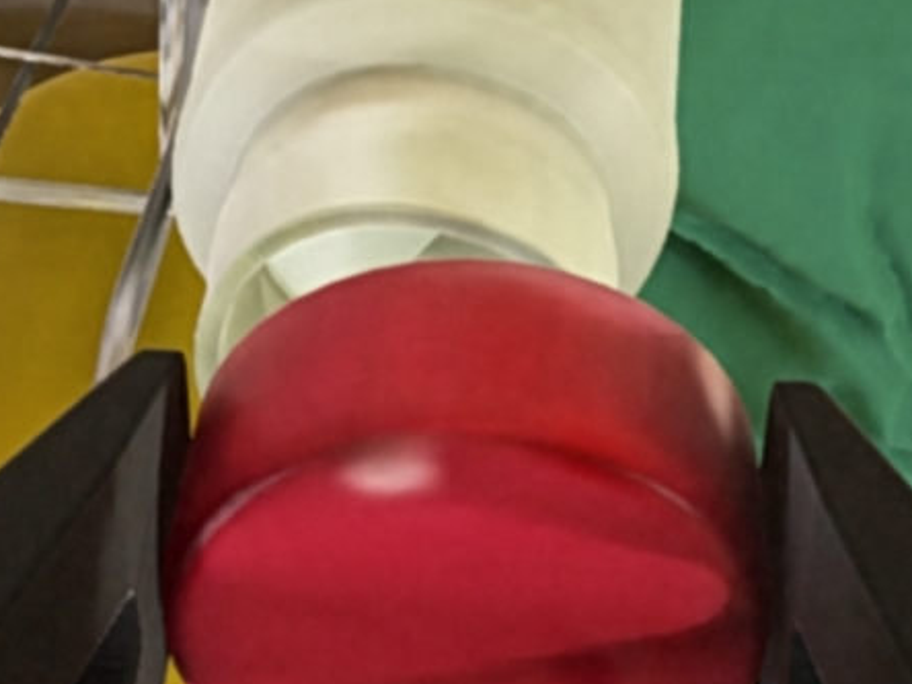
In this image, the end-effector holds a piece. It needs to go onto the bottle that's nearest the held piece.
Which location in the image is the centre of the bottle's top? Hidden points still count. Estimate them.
x=401, y=372
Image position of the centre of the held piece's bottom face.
x=474, y=469
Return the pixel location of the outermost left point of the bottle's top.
x=188, y=354
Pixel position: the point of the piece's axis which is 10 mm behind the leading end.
x=466, y=595
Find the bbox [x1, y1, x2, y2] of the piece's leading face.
[195, 256, 755, 648]
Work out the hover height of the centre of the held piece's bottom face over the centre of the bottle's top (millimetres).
14.7 mm
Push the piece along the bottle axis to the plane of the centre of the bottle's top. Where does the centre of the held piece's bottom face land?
x=484, y=318
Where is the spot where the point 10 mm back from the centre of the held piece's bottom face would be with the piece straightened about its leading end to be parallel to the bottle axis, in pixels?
x=467, y=594
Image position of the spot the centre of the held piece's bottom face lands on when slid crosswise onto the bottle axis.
x=382, y=526
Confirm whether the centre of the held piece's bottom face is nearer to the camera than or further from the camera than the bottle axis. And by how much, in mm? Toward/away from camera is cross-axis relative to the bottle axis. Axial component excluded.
Nearer, 6.4 mm
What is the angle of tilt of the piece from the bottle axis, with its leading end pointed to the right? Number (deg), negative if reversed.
0
